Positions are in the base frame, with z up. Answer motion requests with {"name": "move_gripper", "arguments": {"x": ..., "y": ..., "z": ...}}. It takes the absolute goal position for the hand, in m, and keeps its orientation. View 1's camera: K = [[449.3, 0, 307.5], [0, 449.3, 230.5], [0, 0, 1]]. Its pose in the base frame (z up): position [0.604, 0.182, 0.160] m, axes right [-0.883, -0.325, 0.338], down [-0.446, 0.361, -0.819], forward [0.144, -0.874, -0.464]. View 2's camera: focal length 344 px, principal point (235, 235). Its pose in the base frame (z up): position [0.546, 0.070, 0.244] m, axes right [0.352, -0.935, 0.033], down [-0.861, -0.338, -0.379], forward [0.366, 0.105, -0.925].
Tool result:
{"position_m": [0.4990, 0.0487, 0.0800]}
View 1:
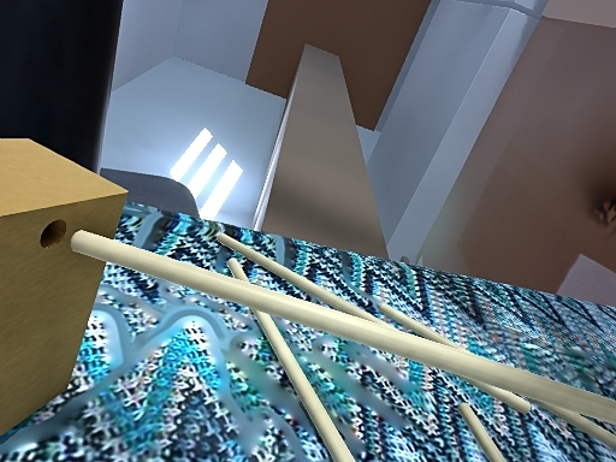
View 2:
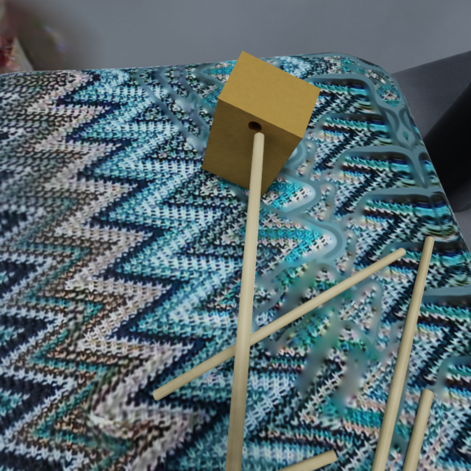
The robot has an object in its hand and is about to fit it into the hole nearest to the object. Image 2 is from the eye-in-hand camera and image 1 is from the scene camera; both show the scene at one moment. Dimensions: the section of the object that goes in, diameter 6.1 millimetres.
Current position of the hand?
[0.4990, 0.0487, 0.0800]
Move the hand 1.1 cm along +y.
{"name": "move_gripper", "arguments": {"x": 0.4990, "y": 0.0597, "z": 0.0800}}
